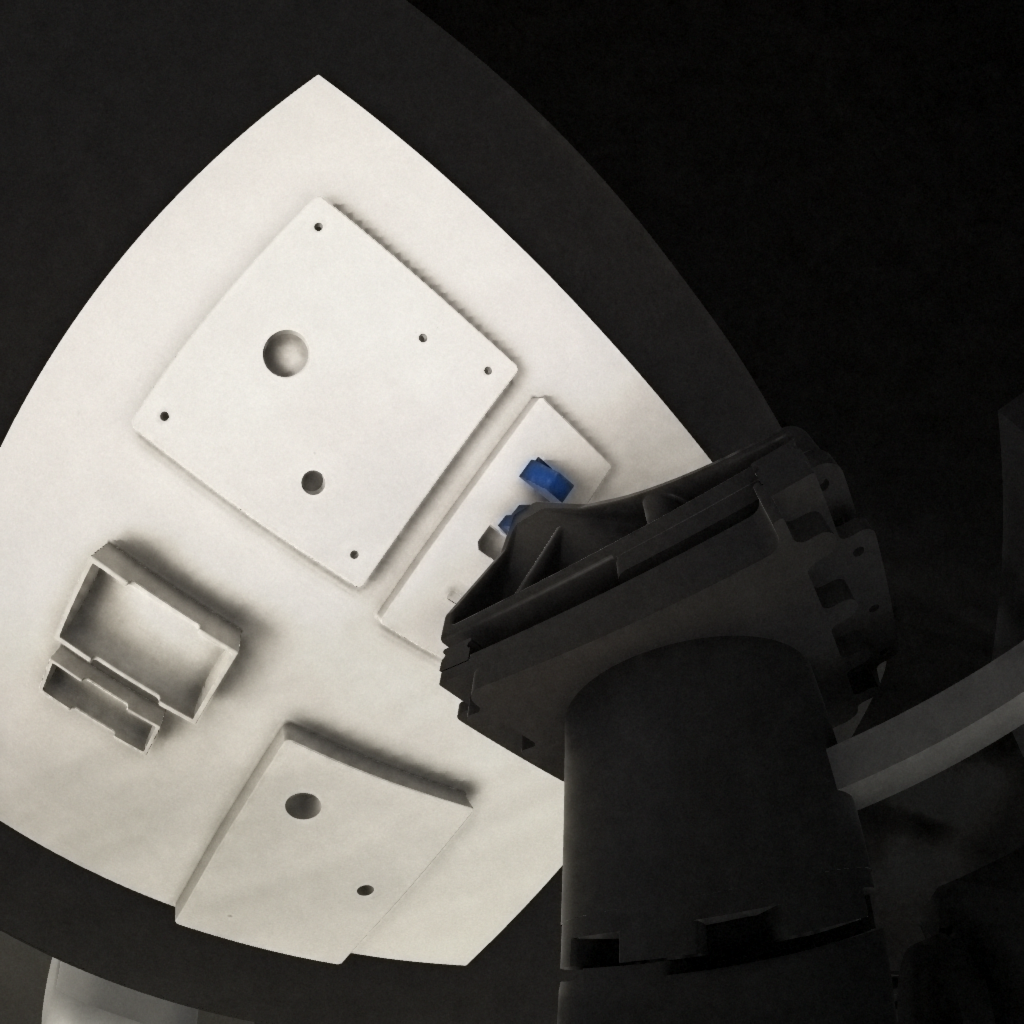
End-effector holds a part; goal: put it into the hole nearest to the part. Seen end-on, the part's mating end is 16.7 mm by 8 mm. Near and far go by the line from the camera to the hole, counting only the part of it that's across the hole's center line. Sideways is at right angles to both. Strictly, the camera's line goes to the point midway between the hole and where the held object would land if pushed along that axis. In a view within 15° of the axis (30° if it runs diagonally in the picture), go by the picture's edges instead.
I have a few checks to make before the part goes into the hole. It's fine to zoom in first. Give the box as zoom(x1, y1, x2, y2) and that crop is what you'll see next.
zoom(450, 480, 570, 600)
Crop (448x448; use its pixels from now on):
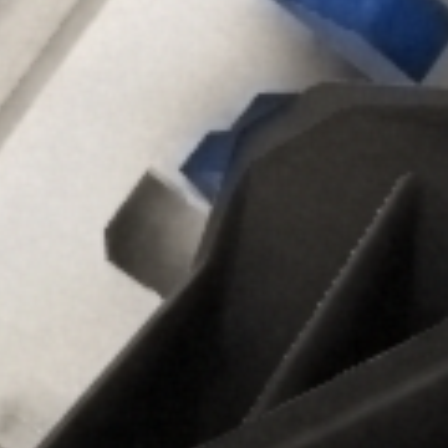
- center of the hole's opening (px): (185, 253)
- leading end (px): (243, 193)
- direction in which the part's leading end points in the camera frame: [-0.55, 0.00, 0.84]
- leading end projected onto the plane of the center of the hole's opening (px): (234, 189)
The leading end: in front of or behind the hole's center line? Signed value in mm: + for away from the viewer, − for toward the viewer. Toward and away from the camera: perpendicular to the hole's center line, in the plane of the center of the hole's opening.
2.0
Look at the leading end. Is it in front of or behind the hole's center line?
behind
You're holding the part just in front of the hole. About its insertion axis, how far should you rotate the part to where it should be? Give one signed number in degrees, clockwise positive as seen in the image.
-10°
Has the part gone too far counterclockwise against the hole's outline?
No
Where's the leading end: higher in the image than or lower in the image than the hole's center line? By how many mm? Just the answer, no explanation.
higher, 9.1 mm
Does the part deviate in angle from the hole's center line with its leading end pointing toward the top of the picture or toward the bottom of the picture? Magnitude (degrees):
down, 11 degrees
